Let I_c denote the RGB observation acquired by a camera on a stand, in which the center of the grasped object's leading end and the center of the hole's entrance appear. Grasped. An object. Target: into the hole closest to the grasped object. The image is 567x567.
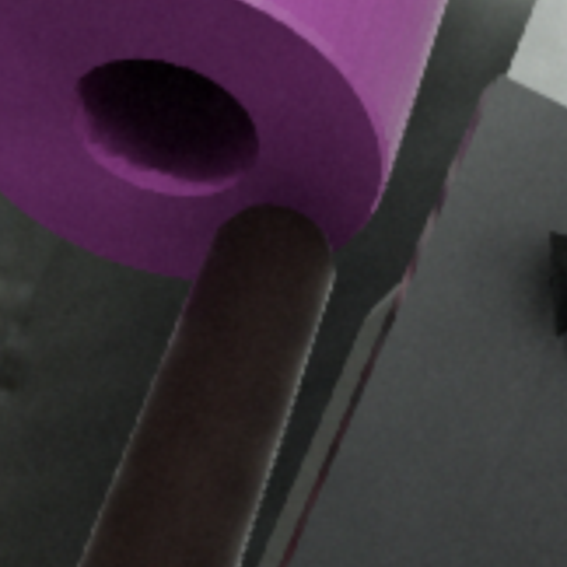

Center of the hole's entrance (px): (163, 127)
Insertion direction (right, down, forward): [0.23, -0.71, 0.66]
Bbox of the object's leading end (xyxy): [224, 190, 341, 274]
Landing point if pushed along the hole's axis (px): (286, 220)
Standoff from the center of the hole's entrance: 0.8 mm

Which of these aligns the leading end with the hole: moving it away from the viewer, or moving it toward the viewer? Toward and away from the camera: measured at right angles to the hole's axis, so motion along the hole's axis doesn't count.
Toward

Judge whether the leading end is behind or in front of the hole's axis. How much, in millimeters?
Behind, 3.7 mm

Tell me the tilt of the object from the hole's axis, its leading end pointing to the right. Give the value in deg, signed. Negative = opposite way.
1

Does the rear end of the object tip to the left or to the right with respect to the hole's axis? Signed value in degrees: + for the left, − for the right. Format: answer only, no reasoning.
1
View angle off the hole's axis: 50°
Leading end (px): (282, 232)
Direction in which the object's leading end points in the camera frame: [0.25, -0.70, 0.67]
